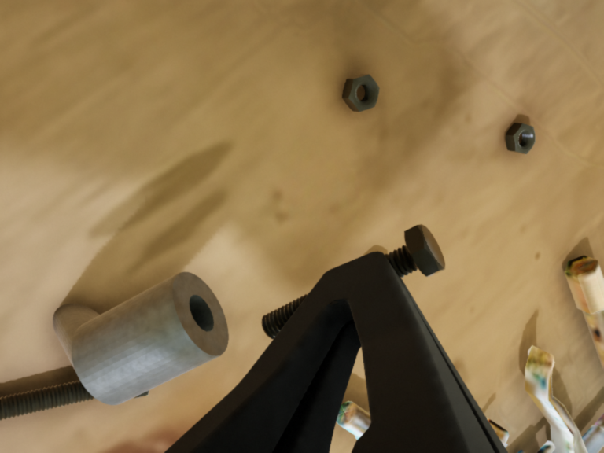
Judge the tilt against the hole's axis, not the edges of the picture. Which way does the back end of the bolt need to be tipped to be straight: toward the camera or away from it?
The back end needs to be tipped away from the camera.

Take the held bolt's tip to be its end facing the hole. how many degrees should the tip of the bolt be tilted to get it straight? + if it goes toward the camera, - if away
+4°

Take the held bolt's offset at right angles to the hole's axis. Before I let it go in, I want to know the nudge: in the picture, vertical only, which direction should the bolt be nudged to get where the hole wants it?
Up

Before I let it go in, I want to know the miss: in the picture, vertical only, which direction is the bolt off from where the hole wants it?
Down
